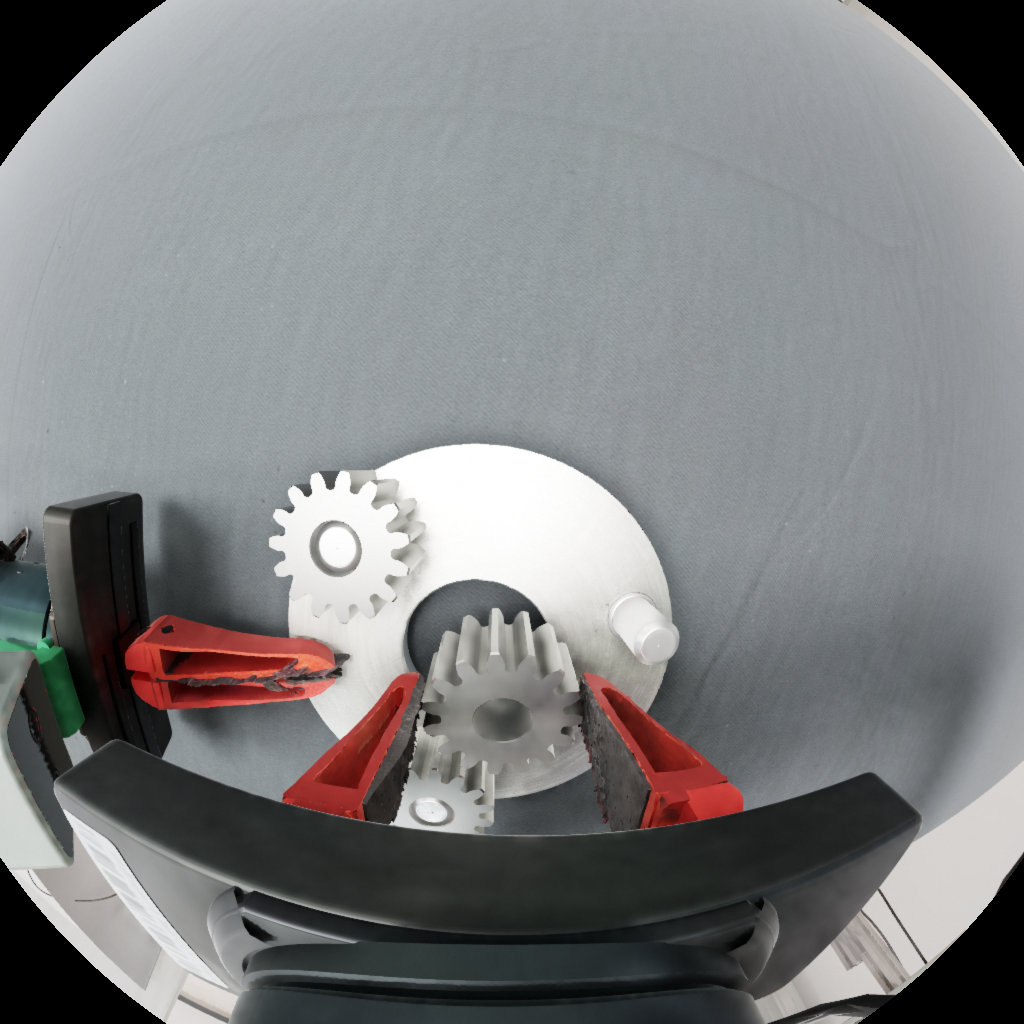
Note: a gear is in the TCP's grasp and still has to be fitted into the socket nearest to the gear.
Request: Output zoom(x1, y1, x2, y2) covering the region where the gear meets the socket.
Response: zoom(320, 480, 710, 870)
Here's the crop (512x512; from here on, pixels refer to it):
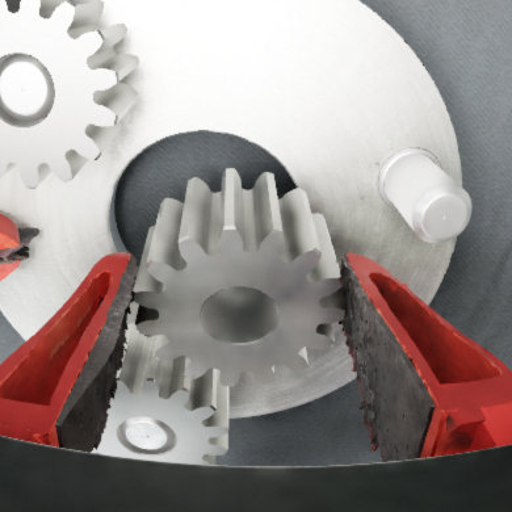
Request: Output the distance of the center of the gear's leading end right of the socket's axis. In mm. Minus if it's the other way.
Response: +8
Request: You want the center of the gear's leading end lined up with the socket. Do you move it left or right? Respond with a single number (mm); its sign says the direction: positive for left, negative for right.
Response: +8
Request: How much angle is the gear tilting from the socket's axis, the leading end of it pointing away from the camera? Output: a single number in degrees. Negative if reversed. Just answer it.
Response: -6
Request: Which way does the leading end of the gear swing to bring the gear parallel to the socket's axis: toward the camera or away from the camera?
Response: away
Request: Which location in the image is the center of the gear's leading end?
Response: (238, 248)
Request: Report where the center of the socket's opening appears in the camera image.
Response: (206, 226)
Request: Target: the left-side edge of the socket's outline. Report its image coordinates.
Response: (108, 219)
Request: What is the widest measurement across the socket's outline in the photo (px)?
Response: 197 px
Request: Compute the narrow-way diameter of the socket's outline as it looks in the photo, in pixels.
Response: 175 px
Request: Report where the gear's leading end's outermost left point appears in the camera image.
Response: (147, 243)
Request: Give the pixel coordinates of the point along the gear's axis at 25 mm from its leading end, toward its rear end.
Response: (239, 315)
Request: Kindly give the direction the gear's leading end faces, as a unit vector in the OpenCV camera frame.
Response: [-0.03, -0.21, 0.98]
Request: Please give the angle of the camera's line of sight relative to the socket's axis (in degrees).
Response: 24 degrees
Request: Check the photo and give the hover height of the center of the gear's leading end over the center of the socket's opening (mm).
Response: 13 mm
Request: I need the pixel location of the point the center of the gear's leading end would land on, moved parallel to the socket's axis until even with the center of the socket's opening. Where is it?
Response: (237, 226)
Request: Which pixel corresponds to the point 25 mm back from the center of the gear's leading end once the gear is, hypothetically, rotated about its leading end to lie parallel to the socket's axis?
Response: (240, 304)
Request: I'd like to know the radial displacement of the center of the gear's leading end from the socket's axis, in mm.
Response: 8 mm
